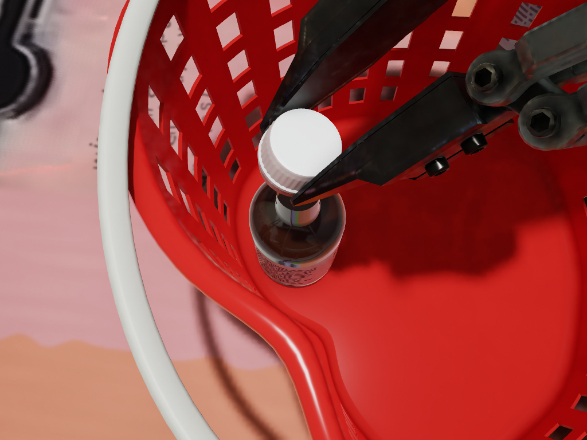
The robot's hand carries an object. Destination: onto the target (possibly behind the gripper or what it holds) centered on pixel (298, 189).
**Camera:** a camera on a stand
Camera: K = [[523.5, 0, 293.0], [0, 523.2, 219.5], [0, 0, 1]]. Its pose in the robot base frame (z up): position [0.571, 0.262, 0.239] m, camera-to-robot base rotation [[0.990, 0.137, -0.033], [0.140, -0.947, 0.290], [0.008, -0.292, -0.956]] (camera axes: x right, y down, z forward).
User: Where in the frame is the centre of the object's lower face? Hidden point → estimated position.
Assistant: [292, 164]

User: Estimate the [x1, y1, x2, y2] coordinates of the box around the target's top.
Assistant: [275, 168, 321, 211]

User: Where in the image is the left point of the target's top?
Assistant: [275, 188]

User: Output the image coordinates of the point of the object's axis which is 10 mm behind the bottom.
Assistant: [301, 149]

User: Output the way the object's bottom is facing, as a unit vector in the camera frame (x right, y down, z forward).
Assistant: [-0.24, 0.30, 0.92]

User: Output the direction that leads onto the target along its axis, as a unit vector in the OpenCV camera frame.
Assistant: [-0.01, 0.29, 0.96]

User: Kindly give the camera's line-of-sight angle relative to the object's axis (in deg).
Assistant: 27.7

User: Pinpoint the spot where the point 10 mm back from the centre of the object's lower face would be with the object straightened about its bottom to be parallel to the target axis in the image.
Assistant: [293, 149]

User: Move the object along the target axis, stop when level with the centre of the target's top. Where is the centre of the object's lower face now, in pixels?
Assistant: [292, 178]

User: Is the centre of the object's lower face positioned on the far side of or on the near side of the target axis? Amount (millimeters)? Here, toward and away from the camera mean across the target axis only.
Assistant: 3.5 mm to the far side

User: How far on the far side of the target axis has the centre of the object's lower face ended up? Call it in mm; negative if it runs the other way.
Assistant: +3.5

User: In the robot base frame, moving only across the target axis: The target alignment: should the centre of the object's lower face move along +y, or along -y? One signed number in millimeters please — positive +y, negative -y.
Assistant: -3.3

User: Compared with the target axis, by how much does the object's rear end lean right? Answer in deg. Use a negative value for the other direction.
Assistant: +13.6

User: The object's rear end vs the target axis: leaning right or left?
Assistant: Right

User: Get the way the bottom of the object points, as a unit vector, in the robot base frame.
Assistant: [-0.23, -0.05, -0.97]

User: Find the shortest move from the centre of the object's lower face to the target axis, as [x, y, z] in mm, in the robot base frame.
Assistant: [2.3, -3.3, 0.0]
